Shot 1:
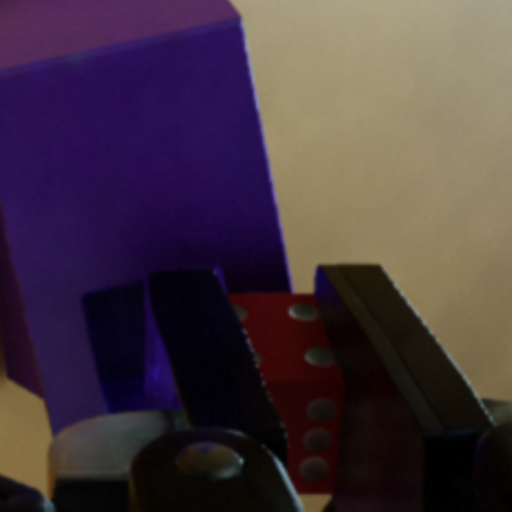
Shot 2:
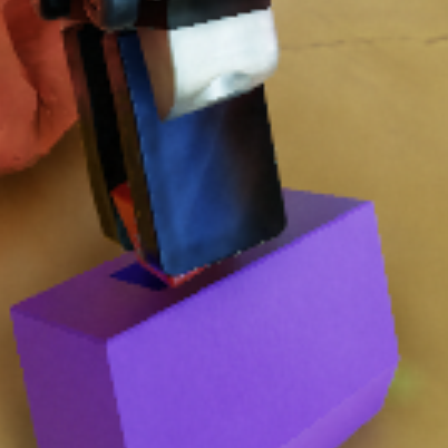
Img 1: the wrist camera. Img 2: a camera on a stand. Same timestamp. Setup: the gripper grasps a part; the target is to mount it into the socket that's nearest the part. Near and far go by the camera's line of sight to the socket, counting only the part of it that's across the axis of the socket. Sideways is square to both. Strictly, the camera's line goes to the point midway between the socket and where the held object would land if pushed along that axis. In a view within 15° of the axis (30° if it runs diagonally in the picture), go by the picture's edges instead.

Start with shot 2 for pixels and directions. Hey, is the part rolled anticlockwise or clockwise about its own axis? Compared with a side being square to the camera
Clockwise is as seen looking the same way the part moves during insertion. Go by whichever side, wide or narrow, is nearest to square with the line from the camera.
anticlockwise
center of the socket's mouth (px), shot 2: [172, 263]
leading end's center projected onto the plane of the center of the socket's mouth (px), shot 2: [200, 273]
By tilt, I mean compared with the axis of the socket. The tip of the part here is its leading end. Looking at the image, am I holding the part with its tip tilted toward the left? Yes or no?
No
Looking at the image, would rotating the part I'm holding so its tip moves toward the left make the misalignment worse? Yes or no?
No
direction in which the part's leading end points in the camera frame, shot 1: [-0.02, -0.41, 0.91]
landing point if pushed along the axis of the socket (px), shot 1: [245, 332]
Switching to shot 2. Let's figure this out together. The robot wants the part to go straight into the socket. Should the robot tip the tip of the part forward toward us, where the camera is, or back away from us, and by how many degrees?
Forward toward us, 4.5 degrees.
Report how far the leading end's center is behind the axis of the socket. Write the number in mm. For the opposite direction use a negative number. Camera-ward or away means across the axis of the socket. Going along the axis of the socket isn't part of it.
-8.0
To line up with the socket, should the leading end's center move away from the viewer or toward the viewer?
away
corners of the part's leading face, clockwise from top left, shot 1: [188, 290], [328, 289], [313, 401], [178, 403]
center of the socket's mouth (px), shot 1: [163, 343]
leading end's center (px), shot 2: [196, 252]
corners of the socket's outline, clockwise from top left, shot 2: [106, 276], [183, 239], [236, 251], [159, 291]
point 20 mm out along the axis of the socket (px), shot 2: [150, 150]
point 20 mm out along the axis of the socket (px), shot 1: [192, 435]
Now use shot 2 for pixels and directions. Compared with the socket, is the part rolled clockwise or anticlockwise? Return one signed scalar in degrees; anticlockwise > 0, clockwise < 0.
-12.9
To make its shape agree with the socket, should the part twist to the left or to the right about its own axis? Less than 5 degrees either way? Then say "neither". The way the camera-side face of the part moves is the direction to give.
right
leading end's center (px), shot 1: [252, 347]
